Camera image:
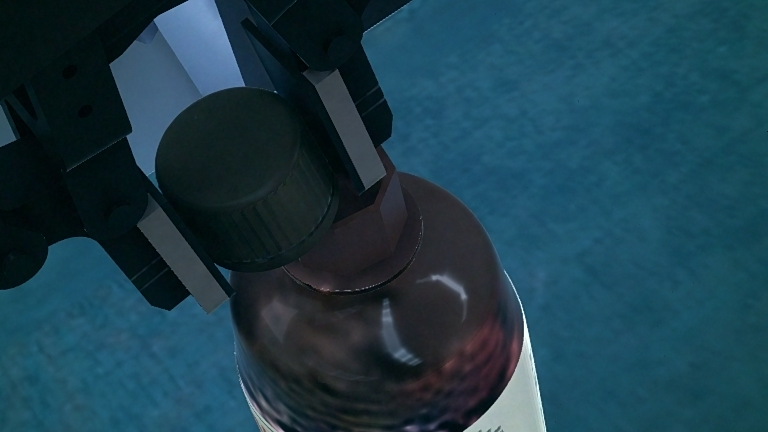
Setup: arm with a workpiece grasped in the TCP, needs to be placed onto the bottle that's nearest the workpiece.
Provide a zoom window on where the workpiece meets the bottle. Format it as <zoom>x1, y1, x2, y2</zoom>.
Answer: <zoom>40, 0, 460, 420</zoom>
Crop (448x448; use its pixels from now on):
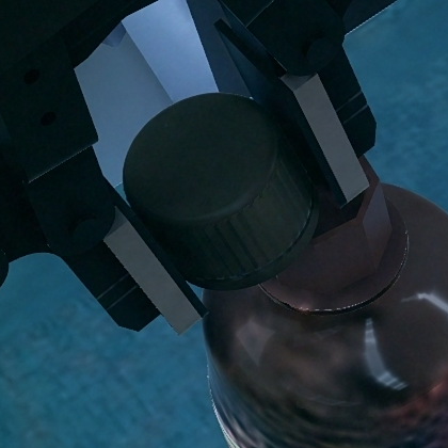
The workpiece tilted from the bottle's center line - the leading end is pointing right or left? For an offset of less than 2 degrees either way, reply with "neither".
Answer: right
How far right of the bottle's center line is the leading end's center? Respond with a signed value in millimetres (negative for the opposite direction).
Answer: -14.1
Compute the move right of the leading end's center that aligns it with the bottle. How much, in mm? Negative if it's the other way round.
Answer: 14.1
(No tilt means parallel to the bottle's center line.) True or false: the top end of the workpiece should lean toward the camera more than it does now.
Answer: True
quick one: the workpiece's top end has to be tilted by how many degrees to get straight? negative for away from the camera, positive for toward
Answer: +3°
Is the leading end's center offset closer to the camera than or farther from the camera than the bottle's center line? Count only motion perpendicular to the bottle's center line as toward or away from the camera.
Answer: closer
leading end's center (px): (239, 220)
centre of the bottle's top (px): (310, 188)
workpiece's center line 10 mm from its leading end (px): (219, 188)
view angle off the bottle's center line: 38 degrees
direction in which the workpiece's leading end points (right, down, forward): [0.30, 0.55, 0.78]
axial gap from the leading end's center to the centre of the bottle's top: 4.4 mm
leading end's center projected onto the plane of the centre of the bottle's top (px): (244, 234)
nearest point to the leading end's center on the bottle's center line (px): (306, 174)
